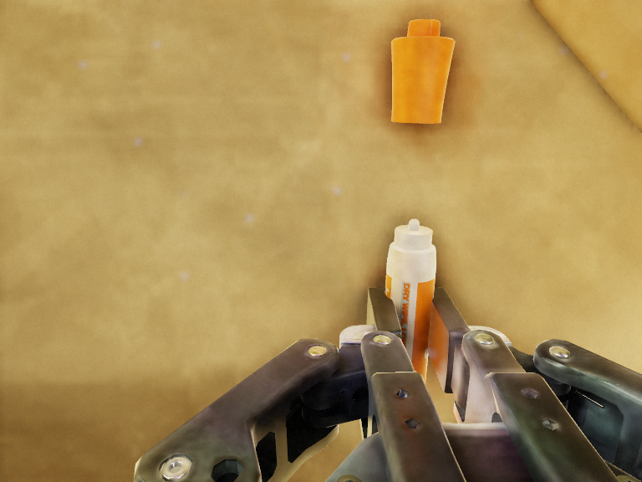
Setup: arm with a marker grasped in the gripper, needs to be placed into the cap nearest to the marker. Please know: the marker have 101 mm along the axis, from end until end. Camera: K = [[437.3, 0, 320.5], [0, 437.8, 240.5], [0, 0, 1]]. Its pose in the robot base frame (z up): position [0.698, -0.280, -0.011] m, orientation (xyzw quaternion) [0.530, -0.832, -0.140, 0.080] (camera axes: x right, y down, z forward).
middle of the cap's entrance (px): (415, 121)
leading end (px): (414, 218)
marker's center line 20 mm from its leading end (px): (410, 273)
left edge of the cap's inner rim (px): (393, 120)
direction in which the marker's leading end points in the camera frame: [0.01, -0.95, -0.31]
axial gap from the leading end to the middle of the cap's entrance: 32 mm
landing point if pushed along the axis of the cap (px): (423, 121)
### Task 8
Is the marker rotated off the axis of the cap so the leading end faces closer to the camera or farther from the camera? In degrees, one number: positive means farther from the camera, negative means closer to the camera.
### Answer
1
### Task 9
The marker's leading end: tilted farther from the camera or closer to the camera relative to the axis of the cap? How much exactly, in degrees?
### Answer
1° farther
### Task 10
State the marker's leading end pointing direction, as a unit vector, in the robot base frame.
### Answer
[0.90, -0.43, -0.01]
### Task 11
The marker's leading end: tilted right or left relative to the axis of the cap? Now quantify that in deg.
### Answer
1° left
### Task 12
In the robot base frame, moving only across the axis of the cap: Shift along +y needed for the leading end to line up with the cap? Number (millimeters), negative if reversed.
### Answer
2
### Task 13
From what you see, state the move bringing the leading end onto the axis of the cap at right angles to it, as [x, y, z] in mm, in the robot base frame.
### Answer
[1.1, 2.2, 0.0]
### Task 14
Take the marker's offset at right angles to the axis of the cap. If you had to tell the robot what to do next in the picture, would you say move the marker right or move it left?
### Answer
I'd say move it left.
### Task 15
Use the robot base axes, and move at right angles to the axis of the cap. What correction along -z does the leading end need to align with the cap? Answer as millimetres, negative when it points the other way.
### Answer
0
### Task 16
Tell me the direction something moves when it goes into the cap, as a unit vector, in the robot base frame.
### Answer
[0.90, -0.44, 0.00]
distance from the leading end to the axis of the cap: 2 mm
